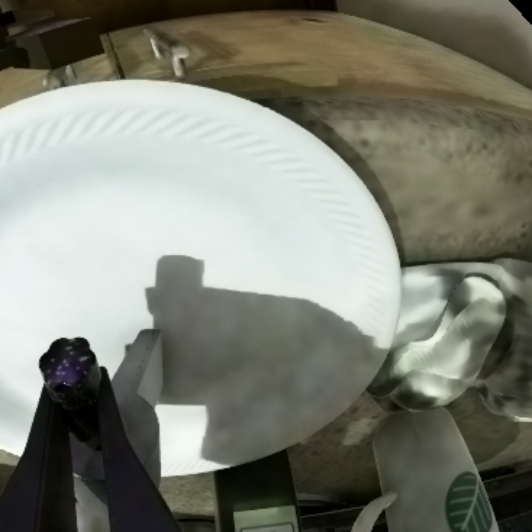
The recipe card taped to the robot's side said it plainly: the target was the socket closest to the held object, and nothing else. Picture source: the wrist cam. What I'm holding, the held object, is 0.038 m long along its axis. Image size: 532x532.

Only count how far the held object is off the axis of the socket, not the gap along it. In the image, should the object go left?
No
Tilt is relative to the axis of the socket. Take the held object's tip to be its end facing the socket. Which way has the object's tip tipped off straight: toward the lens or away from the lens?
Away from the lens, by 8°.
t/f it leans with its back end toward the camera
true
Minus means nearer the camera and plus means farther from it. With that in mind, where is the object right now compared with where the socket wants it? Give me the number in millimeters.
-1.8 mm
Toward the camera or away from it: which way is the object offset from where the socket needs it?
Toward
